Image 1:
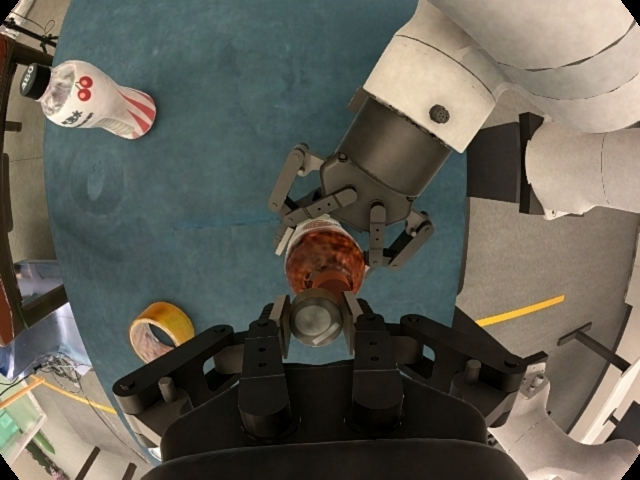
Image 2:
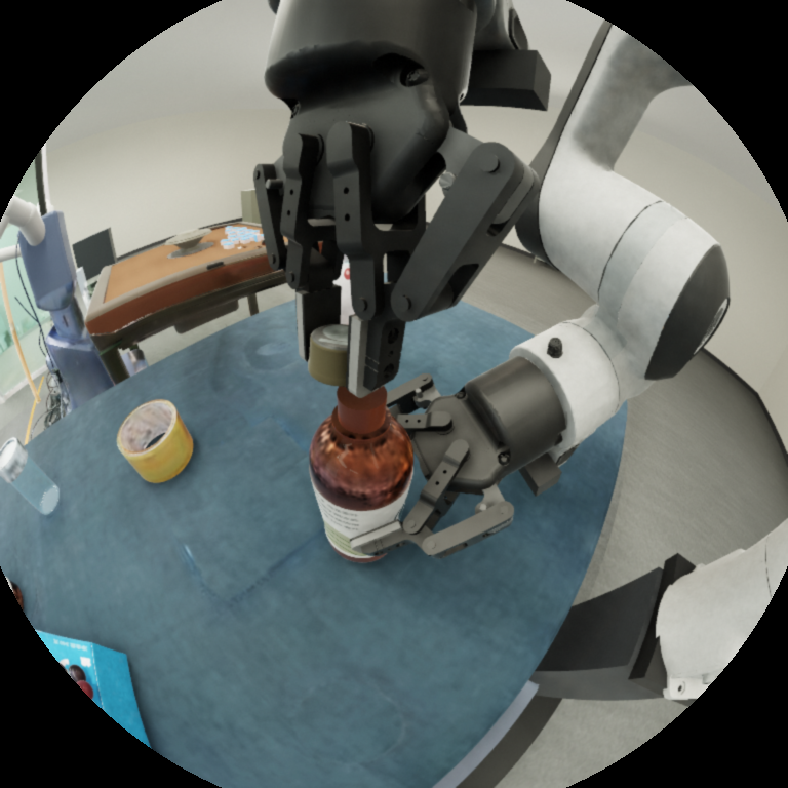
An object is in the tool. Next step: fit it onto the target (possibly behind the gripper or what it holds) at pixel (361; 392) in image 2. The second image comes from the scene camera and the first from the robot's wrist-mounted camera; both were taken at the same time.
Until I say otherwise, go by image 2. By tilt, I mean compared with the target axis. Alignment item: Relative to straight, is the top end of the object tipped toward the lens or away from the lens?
The top end is tipped 7° away from the lens.
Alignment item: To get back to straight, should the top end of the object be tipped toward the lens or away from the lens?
The top end should be tipped 7° toward the lens.
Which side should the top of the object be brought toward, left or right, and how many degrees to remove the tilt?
Left, 5°
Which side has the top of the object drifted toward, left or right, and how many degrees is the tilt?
Right, 5°
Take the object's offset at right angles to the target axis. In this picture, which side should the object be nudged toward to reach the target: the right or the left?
It should be nudged toward the right.
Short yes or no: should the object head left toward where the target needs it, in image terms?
No
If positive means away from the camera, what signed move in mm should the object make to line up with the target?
-6.0 mm
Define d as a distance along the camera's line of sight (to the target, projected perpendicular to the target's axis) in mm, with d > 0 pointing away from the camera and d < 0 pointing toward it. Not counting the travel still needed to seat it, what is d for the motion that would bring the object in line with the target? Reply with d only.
-6.0
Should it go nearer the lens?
Yes
